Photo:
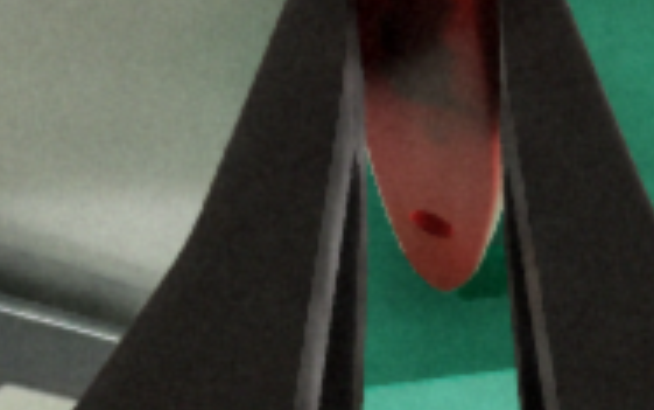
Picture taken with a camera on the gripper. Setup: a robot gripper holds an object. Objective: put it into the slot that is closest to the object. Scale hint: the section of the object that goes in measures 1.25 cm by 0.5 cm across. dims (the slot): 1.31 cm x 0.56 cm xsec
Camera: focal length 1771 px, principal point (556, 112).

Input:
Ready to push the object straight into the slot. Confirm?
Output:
Not yet. Roll the object 29° counterclockwise, as seen from its back end. Shift the object 7.0 mm right and 0.9 mm farther from the camera. Then push it straight in.
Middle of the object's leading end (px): (447, 271)
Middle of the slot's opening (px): (518, 268)
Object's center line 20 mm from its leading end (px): (440, 171)
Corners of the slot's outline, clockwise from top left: (449, 251), (579, 235), (587, 285), (456, 302)
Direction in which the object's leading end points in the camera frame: [-0.02, 0.51, 0.86]
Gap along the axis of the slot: 2.1 mm
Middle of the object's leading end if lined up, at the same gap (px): (518, 258)
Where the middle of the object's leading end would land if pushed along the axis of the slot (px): (448, 280)
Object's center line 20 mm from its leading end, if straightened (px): (438, 172)
